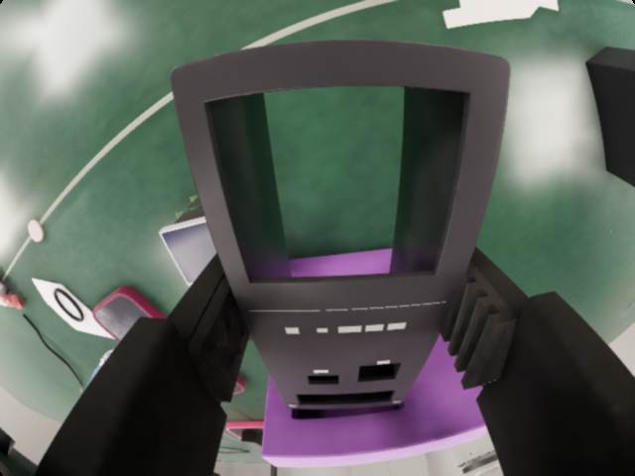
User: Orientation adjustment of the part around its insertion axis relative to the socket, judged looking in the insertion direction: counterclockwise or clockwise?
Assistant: counterclockwise

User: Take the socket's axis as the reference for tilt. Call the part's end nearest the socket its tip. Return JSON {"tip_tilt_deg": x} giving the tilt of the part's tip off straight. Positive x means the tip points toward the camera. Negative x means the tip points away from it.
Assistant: {"tip_tilt_deg": -4}

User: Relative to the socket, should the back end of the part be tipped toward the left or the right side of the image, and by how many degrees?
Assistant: Toward the left side, 3 degrees
